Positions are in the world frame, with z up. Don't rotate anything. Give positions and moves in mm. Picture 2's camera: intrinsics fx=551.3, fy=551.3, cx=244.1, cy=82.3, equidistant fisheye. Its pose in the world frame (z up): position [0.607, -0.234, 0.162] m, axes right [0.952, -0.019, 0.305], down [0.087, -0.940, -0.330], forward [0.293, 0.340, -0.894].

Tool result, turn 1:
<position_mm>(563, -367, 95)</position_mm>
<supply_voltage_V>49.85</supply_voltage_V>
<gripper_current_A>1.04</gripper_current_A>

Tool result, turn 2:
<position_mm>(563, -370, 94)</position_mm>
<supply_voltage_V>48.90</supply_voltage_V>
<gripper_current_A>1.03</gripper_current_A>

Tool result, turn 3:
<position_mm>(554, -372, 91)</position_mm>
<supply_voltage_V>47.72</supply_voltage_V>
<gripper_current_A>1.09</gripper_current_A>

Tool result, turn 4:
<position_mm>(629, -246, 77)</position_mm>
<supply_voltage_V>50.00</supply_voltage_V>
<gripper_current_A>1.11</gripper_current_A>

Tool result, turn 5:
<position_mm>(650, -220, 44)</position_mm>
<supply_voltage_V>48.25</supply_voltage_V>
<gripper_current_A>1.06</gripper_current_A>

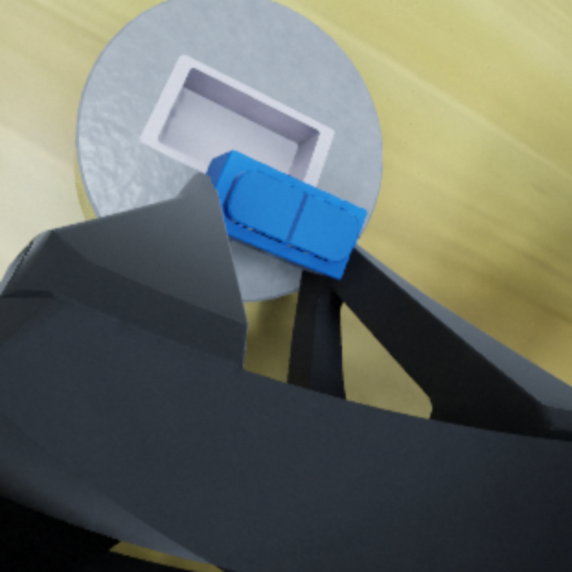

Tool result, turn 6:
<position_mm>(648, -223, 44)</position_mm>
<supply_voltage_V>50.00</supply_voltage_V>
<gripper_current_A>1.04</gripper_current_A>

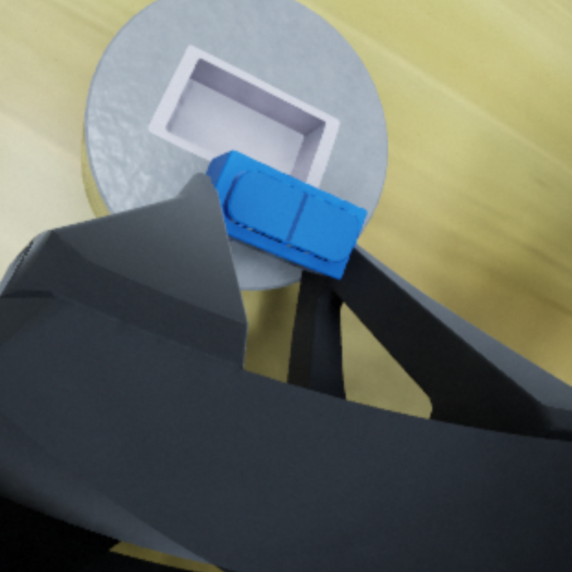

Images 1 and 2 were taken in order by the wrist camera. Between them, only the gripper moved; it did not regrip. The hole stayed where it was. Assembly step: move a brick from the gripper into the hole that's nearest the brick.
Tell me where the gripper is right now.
(648, -223, 44)
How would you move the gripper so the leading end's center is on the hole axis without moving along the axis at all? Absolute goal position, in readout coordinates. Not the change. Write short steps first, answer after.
Now at (648, -223, 44)
Move by (-1, 22, 0)
x: 648 - 1 = 647
y: -223 + 22 = -201
z: 44 + 0 = 44
Answer: (647, -201, 44)
